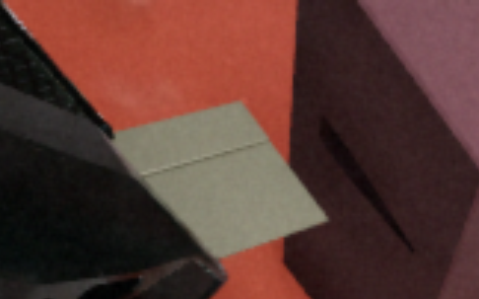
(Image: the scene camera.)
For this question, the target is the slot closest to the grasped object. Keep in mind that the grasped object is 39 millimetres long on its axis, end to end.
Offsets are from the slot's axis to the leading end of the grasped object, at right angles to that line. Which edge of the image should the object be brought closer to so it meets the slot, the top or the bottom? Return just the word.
bottom
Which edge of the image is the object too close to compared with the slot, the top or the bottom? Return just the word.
top
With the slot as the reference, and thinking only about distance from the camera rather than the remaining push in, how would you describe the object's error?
Closer to the camera than the target
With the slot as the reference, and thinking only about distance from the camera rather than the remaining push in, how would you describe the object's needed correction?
Further from the camera
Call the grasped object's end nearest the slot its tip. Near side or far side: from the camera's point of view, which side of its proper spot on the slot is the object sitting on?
Near side
